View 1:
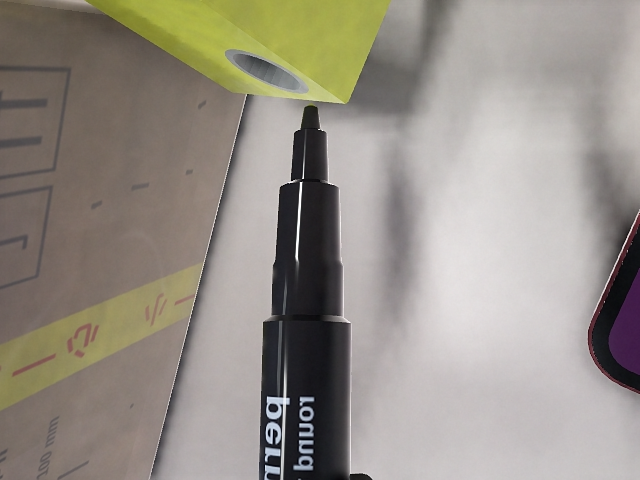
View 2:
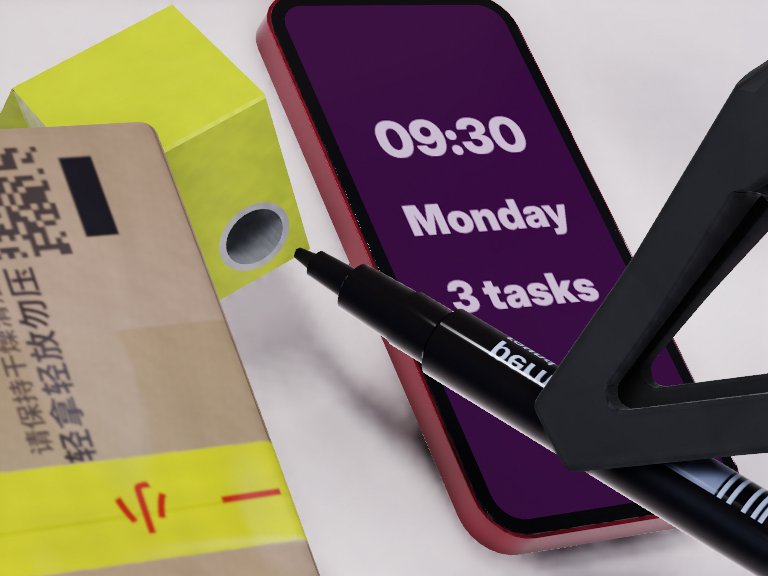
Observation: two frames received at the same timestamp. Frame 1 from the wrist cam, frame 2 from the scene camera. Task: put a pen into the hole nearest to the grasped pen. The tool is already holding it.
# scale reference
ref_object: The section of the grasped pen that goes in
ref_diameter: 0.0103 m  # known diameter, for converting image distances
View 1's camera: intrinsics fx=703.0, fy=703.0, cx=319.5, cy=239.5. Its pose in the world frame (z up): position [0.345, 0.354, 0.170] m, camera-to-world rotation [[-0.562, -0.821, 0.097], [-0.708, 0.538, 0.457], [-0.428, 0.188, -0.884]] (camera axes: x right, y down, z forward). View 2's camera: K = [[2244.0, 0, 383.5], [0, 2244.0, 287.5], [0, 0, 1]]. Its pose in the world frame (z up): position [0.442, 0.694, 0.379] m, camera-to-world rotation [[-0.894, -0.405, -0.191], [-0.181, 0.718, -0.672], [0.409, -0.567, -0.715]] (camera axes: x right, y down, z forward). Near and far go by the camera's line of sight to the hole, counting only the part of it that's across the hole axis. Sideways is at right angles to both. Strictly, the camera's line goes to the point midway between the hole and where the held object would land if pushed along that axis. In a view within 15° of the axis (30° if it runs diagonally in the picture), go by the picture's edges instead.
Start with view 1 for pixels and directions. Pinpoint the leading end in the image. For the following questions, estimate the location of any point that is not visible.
(311, 102)

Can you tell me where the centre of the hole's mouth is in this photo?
(266, 72)

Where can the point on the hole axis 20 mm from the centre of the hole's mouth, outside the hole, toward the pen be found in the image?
(220, 180)

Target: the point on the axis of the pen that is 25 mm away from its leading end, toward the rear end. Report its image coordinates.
(308, 248)

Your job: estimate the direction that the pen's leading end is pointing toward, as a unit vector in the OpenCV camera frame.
[0.01, -0.99, 0.17]

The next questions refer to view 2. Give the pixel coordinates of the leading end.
(293, 250)

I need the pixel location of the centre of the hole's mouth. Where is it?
(254, 236)

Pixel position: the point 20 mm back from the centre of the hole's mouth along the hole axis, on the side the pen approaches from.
(305, 291)

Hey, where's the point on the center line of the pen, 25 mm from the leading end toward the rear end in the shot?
(394, 311)

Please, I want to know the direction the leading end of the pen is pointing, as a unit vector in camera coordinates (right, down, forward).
[-0.79, -0.47, 0.40]

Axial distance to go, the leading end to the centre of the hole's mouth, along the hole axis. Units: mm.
2 mm

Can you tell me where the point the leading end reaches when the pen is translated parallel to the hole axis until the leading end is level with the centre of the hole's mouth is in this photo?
(288, 245)

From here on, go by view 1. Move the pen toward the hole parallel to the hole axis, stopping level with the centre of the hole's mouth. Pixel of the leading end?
(315, 92)

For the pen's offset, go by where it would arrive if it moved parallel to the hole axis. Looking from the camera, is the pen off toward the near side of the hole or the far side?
Near side

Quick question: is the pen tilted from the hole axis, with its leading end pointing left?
Yes

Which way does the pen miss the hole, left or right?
right

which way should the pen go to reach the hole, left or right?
left

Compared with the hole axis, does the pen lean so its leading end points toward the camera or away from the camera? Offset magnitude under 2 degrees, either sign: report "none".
Away

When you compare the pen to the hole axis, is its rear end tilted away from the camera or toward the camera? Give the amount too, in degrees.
9 degrees toward

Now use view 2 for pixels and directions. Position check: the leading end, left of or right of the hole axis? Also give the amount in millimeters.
4 mm right

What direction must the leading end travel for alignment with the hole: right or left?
Left
